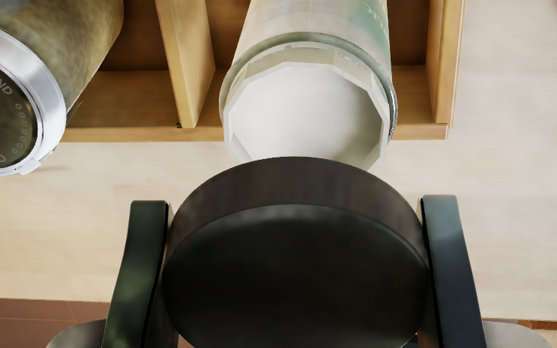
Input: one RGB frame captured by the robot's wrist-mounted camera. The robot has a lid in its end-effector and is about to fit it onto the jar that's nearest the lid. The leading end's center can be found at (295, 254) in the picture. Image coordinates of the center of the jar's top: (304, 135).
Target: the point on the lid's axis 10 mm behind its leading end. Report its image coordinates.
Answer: (294, 294)
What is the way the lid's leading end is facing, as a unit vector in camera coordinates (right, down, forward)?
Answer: [0.03, -0.66, 0.75]
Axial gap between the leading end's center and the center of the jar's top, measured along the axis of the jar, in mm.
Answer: 50.8 mm
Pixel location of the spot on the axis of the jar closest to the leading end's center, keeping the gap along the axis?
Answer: (289, 280)
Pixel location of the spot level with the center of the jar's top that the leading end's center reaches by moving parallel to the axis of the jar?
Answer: (310, 111)
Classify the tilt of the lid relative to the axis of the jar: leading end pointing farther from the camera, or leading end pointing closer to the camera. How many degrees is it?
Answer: closer, 1.5°
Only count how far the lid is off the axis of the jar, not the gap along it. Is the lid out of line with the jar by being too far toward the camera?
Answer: Yes
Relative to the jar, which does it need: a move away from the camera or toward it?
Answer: away
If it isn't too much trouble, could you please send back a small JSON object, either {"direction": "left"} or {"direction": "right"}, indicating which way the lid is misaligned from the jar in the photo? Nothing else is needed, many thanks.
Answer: {"direction": "right"}
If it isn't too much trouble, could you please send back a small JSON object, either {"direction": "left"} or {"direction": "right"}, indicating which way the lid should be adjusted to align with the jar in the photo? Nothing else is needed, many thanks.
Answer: {"direction": "left"}
